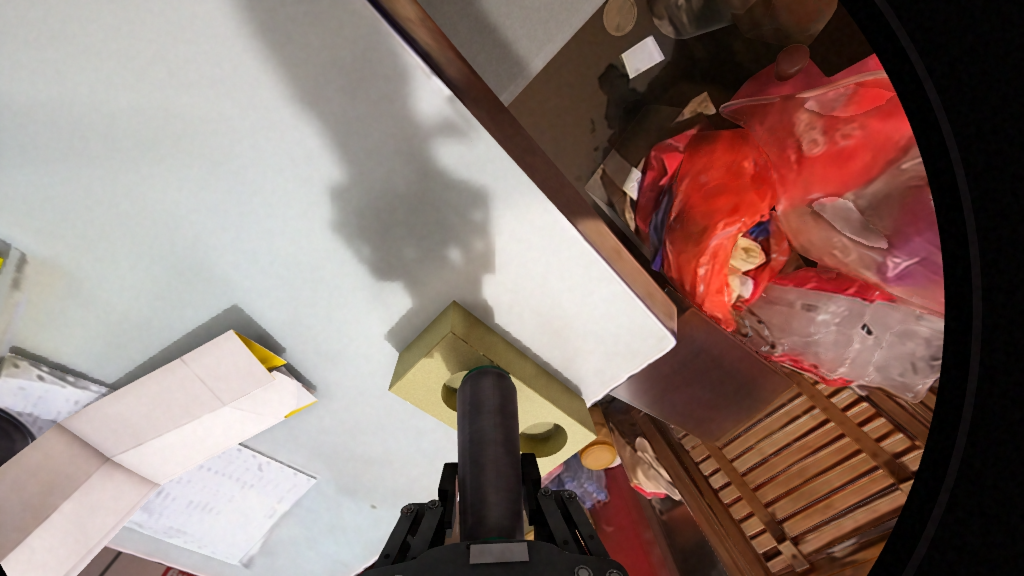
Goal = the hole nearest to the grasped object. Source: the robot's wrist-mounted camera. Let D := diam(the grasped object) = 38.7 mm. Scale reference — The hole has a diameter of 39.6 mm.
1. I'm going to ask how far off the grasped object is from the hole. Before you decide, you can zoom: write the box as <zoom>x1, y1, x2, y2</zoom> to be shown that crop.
<zoom>350, 236, 690, 576</zoom>
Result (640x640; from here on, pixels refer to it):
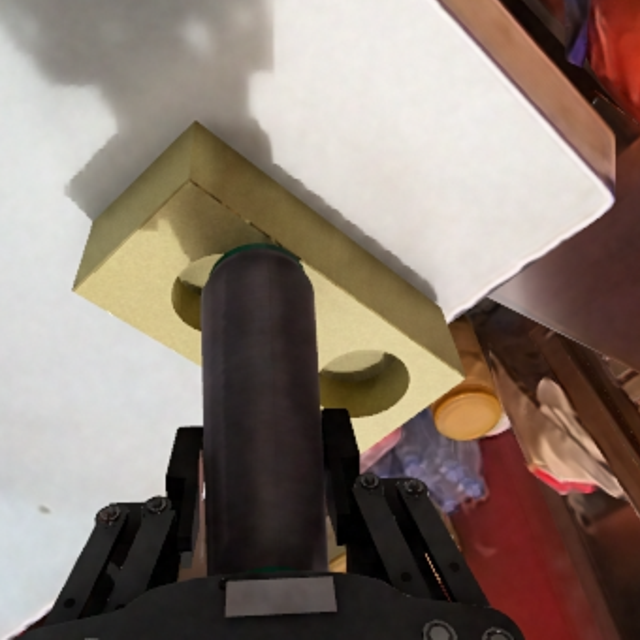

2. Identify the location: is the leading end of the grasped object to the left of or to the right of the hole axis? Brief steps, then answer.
Leading end at (257, 282), hole at (225, 296)
Gap along the axis ≈ 6.6 mm
Pushed straight in, it lands at (256, 269)
Its miss has a component of 31.3 px to the right
Scale that way ≈ 2.75 px/mm
Offset = 31.3 / 2.75 = 11.4 mm
Answer: Right

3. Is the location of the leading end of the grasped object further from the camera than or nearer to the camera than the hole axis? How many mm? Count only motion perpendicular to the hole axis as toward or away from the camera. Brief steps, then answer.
Leading end at (257, 282), hole at (225, 296)
Gap along the axis ≈ 6.6 mm
Pushed straight in, it lands at (256, 269)
Its miss has a component of 25.2 px nearer to the camera
Scale that way ≈ 2.11 px/mm
Offset = 25.2 / 2.11 = 11.9 mm
Answer: 11.9 mm nearer

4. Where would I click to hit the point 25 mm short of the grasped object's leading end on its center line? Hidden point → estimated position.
(259, 335)

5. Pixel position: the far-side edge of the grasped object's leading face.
(257, 319)

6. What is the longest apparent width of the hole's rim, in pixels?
109

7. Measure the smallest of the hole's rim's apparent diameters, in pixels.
82

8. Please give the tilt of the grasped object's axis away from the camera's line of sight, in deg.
41

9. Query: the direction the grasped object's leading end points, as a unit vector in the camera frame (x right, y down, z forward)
[-0.09, -0.43, 0.90]

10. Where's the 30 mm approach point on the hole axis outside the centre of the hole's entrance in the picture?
(224, 361)

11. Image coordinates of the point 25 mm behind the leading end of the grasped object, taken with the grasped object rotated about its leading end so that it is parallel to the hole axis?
(259, 336)
